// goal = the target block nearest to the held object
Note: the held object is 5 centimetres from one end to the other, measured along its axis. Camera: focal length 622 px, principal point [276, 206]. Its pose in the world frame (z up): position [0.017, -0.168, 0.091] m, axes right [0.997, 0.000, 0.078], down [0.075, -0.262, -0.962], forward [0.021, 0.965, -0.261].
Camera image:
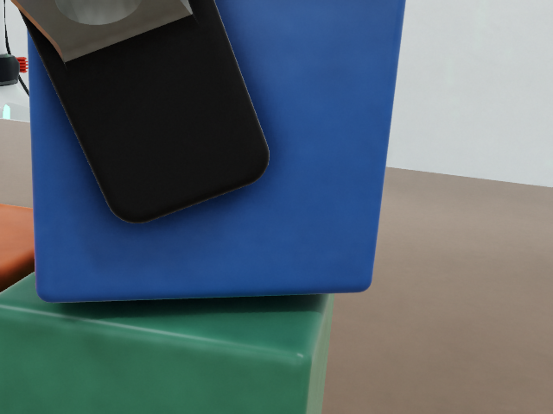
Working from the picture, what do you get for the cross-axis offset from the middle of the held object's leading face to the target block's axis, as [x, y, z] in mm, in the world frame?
[-0.3, -4.0, 0.0]
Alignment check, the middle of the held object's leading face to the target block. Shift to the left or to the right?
left
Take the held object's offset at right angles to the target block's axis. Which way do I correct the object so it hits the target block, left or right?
left
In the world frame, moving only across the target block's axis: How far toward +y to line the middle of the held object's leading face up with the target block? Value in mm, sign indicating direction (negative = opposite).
-4.0
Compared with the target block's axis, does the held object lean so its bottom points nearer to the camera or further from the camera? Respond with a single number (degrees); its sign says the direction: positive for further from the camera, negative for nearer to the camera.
0
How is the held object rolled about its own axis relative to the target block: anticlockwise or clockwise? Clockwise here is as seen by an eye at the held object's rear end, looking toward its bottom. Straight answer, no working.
anticlockwise
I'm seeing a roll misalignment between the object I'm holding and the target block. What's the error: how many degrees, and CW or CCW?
24° CCW
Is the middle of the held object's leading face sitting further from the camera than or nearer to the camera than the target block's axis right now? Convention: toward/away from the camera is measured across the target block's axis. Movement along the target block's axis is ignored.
further
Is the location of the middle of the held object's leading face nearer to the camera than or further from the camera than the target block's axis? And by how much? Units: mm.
further, 3.9 mm
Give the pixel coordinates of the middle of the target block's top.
[190, 267]
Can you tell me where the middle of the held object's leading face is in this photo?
[195, 245]
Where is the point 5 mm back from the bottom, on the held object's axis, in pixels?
[196, 219]
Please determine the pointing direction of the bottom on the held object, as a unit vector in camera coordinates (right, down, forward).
[-0.07, 0.96, 0.26]
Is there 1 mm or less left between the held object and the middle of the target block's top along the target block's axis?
no
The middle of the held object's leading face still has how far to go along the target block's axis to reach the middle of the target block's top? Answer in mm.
2.8 mm
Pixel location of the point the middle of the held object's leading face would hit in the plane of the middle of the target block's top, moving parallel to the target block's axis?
[194, 260]
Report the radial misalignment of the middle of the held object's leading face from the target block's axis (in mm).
4.0 mm
